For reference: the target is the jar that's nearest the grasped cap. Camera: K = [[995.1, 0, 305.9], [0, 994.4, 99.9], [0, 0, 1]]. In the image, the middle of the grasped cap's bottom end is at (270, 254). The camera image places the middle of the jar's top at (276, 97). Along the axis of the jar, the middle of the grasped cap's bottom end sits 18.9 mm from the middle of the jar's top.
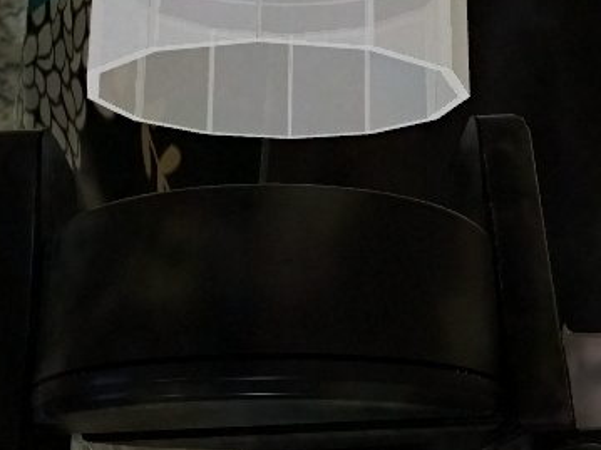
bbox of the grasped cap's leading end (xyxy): [46, 180, 490, 303]
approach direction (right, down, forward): [0.01, -0.97, 0.25]
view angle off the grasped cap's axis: 75°
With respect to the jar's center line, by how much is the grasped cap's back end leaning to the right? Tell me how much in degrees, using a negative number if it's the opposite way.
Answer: 1
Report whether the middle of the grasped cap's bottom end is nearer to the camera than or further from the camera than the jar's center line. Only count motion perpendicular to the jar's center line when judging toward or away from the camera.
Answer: further
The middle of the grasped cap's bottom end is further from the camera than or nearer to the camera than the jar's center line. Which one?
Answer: further
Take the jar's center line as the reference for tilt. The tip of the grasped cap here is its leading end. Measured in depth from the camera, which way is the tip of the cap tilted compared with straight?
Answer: Away from the camera
